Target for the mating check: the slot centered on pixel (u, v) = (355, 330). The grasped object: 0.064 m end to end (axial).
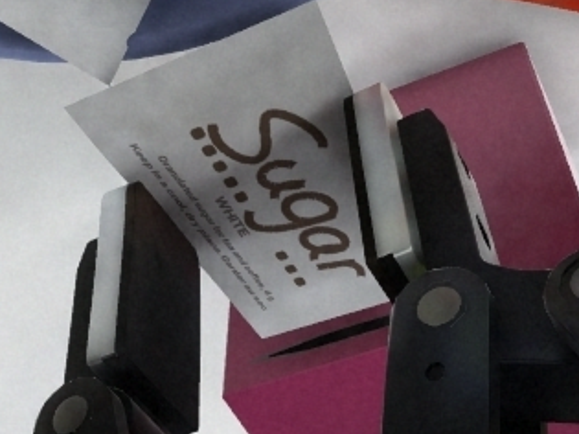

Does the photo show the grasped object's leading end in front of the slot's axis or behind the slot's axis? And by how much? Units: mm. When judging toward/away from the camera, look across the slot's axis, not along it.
6.8 mm in front

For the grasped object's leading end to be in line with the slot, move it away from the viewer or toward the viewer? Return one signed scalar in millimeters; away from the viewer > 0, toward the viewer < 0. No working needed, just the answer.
6.8

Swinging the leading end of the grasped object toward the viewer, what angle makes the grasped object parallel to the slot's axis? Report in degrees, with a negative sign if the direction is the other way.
5
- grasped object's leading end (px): (345, 313)
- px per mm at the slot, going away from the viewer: 3.7
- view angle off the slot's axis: 48°

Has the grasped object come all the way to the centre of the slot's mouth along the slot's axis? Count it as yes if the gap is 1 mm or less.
no
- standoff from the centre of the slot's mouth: 10.8 mm
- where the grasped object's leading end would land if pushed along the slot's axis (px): (368, 352)
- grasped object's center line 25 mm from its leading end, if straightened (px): (287, 216)
